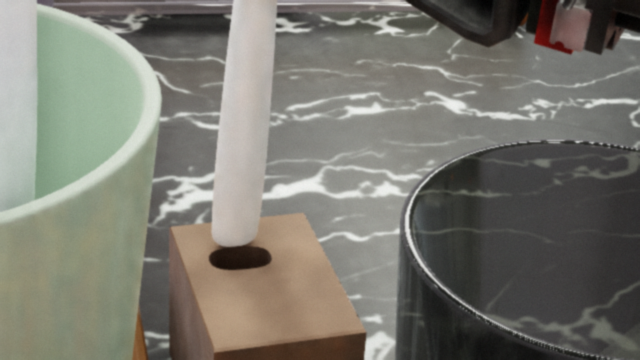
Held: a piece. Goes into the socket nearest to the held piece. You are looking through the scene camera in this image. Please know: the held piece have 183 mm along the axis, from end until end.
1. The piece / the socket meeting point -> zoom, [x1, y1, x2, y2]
[110, 60, 380, 330]
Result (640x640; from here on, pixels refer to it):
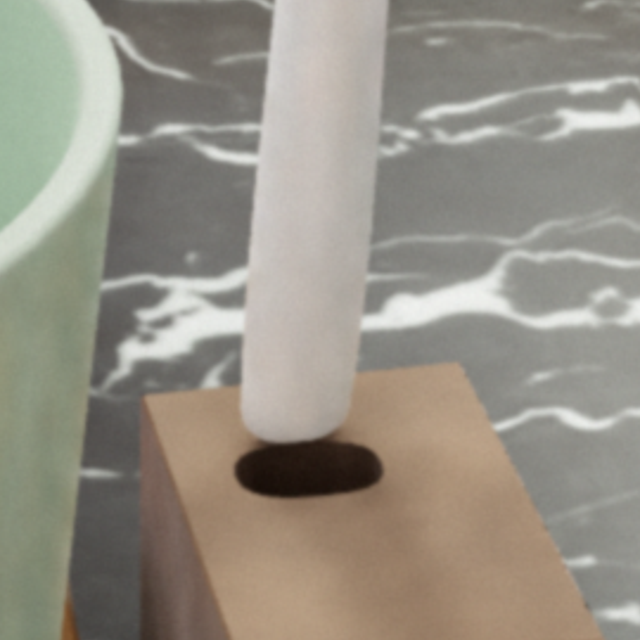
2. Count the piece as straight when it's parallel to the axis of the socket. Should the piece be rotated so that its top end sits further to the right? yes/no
no
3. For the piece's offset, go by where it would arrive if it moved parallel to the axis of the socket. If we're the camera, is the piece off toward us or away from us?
away from us
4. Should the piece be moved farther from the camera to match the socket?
No
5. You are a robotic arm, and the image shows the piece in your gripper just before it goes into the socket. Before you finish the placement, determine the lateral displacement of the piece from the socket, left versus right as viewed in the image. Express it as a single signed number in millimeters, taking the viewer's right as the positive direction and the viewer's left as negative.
-2.1 mm
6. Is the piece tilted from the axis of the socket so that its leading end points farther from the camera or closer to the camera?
Farther
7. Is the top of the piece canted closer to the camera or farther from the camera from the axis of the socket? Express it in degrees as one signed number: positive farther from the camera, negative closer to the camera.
-11
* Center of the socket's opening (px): [308, 469]
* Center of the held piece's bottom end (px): [292, 437]
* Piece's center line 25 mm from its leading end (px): [305, 283]
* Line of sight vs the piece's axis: 45°
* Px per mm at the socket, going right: 8.4
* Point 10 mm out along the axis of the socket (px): [311, 398]
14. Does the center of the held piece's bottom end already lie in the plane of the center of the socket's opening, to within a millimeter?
Yes
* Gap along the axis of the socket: 0.3 mm
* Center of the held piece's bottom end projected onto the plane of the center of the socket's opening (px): [292, 439]
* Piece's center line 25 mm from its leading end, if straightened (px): [297, 258]
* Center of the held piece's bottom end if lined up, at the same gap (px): [309, 467]
